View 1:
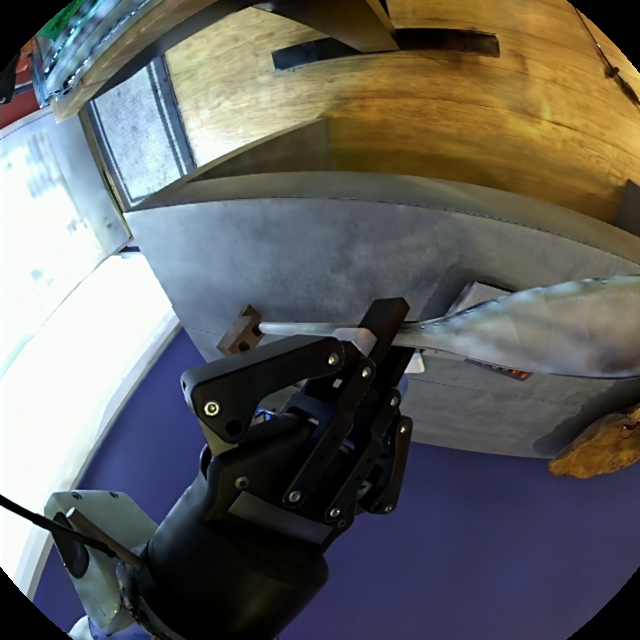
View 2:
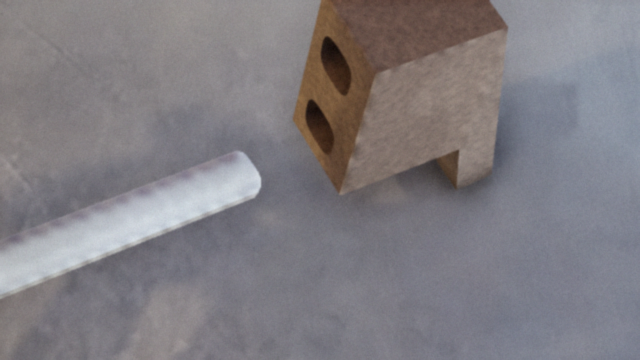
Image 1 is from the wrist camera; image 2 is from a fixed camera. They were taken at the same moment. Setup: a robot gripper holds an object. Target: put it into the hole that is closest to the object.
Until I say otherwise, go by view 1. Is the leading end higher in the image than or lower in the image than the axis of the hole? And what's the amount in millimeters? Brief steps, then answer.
Leading end at (263, 327), hole at (257, 330)
Gap along the axis ≈ 21.8 mm
Pushed straight in, it lands at (253, 328)
Its miss has a component of 2.5 px up in the image
Scale that way ≈ 0.92 px/mm
Offset = 2.5 / 0.92 = 2.7 mm
Final answer: 2.7 mm higher

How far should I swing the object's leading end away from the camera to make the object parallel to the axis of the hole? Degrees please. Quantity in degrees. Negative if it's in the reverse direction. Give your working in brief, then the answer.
Leading end at (263, 327)
50 mm back along its center line: (286, 327)
If it were straight, that would be at (292, 326)
The difference has a component of 6.2 px towards the camera
At about 0.93 px/mm, that's 6.2 / 0.93 = 6.7 mm
Its back end leans asin(6.7 / 50) = 8° that way, so its leading end points away from the camera
Final answer: -8

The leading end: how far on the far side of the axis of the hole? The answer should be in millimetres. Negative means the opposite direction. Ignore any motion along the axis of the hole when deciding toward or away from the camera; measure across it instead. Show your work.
View 1: leading end at (263, 327), hole at (257, 330)
View 2: leading end at (249, 172), hole at (319, 127)
Let g be the gap along the axis, d the offset away from view 1's camera, and s the offset downward in view 1
s ≈ -2.7 mm
In view 1 it looks 6.3 mm out along the axis: 0.49 g + 0.87 d + 0.01 s = 6.3
In view 2 it looks 18.5 mm out along the axis: 0.92 g + 0.37 d - 0.12 s = 18.5
Solving: g = 21.8 mm, d = -5.0 mm
Final answer: -5.0
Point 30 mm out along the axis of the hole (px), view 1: (272, 330)
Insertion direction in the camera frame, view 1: [-0.68, 0.04, 0.74]
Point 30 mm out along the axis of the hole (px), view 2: (205, 169)
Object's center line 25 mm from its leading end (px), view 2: (156, 210)
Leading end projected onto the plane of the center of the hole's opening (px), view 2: (331, 141)
